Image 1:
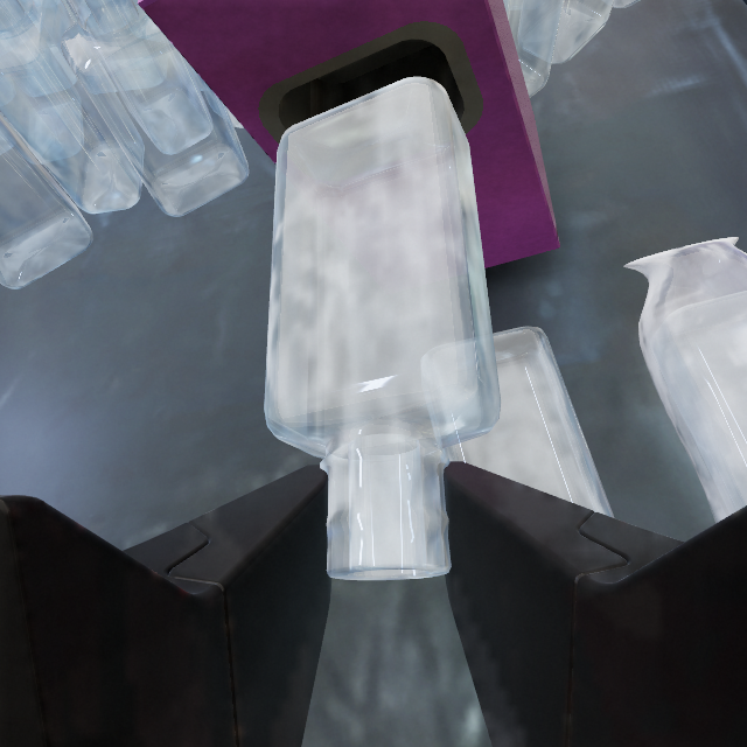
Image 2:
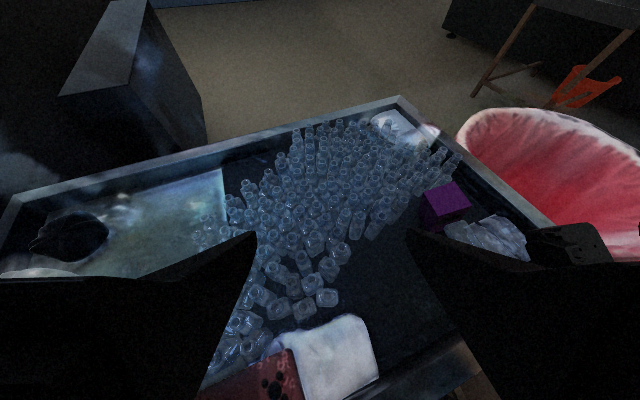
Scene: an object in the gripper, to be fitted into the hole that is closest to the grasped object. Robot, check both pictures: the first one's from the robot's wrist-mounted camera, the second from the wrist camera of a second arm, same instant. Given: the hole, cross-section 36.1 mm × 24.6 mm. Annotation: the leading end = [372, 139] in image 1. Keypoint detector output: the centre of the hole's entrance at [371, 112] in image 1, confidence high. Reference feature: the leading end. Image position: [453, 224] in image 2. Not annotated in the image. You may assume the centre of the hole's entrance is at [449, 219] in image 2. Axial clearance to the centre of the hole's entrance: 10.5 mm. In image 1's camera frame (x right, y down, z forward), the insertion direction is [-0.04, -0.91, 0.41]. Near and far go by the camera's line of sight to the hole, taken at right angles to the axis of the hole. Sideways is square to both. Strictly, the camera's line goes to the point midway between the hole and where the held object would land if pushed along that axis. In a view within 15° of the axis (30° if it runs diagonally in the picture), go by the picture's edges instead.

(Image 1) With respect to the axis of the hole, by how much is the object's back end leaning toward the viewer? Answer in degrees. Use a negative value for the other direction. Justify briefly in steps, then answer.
Leading end at [372, 139]
50 mm back along its center line: [381, 371]
If it were straight, that would be at [384, 372]
The difference has a component of 0.7 px toward the viewer
At about 2.52 px/mm, that's 0.7 / 2.52 = 0.3 mm
Its back end leans asin(0.3 / 50) = 0° that way
So: 0
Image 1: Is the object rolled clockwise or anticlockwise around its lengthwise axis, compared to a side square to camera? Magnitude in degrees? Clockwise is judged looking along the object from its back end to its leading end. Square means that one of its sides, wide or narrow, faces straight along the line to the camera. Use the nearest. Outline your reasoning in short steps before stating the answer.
Across its leading end, its midline runs from [298, 168] to [455, 107]
Square to the camera, that would run from [286, 143] to [459, 136]
So it's rolled about 24° anticlockwise
So: 24° anticlockwise
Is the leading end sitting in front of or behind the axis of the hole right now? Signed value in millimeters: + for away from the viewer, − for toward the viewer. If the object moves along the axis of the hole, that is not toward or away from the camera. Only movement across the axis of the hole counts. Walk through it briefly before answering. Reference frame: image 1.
Image 1: leading end at [372, 139], hole at [371, 112]
Image 2: leading end at [453, 224], hole at [449, 219]
Let g be the gap along the axis, d the offset away from image 1's camera, and s the offset to the right in image 1
s ≈ 0.0 mm
In image 1 it looks 4.8 mm out along the axis: 0.68 g + 0.74 d = 4.8
In image 2 it looks 9.7 mm out along the axis: 0.97 g + 0.17 d + 0.16 s = 9.7
Solving: g = 10.6 mm, d = -3.2 mm
So: -3.2
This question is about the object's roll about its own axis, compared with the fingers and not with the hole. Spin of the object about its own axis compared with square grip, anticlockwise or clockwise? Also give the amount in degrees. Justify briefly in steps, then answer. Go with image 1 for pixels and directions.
Across its leading end, its midline runs from [298, 168] to [455, 107]
Square in the fingers, that would run from [286, 142] to [459, 137]
So it's rolled about 25° anticlockwise
So: 25° anticlockwise
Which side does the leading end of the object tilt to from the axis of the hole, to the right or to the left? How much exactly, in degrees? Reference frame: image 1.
1° right
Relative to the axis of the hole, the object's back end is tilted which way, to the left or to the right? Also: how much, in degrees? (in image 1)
1° left
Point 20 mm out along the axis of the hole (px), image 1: [375, 188]
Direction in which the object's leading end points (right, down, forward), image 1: [-0.03, -0.91, 0.41]
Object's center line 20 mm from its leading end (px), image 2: [460, 234]
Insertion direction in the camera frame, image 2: [-0.21, -0.83, 0.52]
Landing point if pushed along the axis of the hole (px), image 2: [450, 218]
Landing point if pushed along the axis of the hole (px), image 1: [370, 100]
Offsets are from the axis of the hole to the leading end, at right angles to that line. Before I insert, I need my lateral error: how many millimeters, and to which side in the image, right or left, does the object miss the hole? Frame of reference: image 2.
2.1 mm, right
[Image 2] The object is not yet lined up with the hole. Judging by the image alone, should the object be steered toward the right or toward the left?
Toward the left
